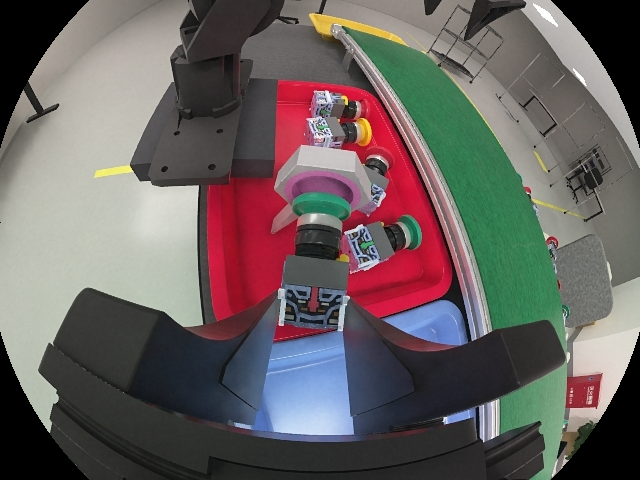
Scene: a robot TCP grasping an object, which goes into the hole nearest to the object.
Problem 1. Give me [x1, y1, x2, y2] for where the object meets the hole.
[220, 90, 460, 330]
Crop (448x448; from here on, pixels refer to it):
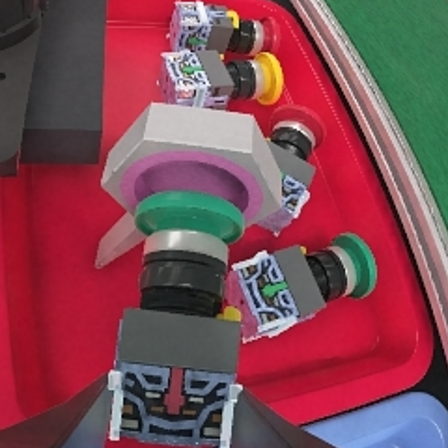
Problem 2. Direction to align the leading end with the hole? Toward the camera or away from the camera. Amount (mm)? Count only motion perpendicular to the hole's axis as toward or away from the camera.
3 mm toward
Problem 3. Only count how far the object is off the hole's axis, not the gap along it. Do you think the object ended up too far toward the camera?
No
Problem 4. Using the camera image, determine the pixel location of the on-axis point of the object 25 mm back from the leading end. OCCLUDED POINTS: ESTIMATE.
(183, 275)
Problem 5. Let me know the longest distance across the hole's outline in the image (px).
116
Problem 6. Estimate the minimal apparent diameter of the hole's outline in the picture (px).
65
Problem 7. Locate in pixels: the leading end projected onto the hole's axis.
(190, 203)
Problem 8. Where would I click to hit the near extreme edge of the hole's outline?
(195, 161)
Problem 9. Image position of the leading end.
(190, 209)
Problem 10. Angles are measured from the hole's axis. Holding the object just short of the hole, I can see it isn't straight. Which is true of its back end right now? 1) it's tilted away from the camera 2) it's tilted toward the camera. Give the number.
1
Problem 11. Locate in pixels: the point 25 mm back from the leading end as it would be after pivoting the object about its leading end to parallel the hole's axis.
(183, 272)
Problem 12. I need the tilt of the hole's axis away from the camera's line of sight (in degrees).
56
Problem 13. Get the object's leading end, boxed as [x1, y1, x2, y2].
[142, 186, 240, 227]
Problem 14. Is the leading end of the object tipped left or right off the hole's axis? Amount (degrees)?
1° left
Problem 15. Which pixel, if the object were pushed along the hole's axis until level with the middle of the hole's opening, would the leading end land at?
(191, 202)
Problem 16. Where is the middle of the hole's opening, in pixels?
(191, 196)
